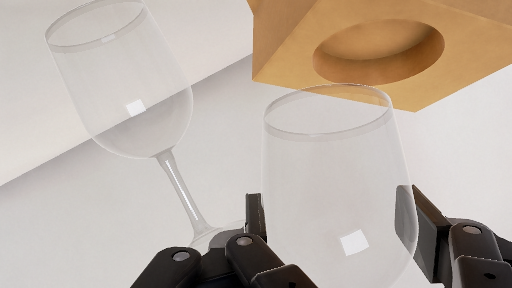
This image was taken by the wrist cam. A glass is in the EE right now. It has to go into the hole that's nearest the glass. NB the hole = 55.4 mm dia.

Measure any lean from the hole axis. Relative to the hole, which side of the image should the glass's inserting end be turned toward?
Right
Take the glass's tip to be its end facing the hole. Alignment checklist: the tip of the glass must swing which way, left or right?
right
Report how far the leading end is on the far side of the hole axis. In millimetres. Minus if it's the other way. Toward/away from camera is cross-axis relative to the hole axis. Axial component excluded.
-7.3
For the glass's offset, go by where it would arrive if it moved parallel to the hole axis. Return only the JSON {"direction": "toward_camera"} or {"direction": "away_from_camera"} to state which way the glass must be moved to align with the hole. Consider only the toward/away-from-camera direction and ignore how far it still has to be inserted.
{"direction": "away_from_camera"}
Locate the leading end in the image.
[325, 112]
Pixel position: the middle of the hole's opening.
[375, 57]
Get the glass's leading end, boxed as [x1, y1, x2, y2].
[262, 82, 391, 133]
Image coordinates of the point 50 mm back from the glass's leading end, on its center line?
[338, 235]
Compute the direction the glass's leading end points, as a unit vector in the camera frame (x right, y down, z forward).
[-0.04, -0.95, 0.32]
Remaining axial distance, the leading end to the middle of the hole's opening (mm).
26.9 mm
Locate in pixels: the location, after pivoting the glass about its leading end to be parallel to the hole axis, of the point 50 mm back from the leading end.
[330, 235]
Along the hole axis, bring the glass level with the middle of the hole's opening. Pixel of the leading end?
[323, 54]
